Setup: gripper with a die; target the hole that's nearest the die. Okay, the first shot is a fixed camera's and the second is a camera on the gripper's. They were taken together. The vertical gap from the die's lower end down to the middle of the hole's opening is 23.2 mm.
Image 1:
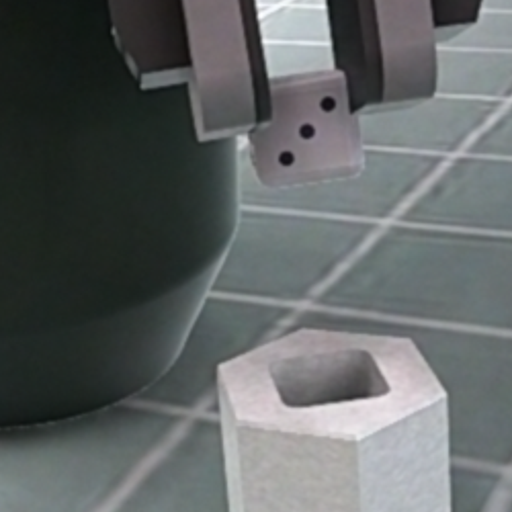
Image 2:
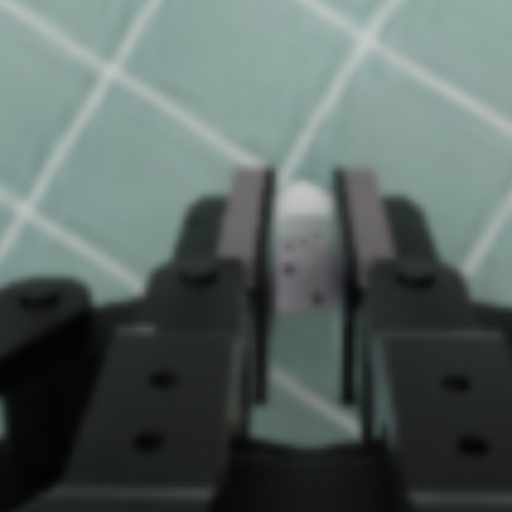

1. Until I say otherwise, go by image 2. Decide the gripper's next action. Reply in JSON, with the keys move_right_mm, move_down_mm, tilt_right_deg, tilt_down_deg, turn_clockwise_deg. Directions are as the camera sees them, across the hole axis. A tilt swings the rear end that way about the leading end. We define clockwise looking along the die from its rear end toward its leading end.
{"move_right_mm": -0.4, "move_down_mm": -1.6, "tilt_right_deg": -2, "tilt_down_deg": -14, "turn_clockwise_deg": -5}
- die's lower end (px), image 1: (308, 180)
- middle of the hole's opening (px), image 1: (327, 377)
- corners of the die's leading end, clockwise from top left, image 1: (253, 182), (354, 167), (368, 177), (260, 193)
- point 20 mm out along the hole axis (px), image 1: (316, 212)
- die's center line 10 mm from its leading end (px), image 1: (296, 87)
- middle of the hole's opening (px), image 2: (304, 245)
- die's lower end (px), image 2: (302, 262)
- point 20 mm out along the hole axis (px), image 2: (301, 252)
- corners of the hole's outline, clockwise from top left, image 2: (273, 217), (332, 214), (335, 274), (276, 277)
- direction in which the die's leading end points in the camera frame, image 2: [0.03, -0.23, 0.97]
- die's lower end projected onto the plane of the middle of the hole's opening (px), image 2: (306, 254)
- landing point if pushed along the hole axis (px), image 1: (321, 371)
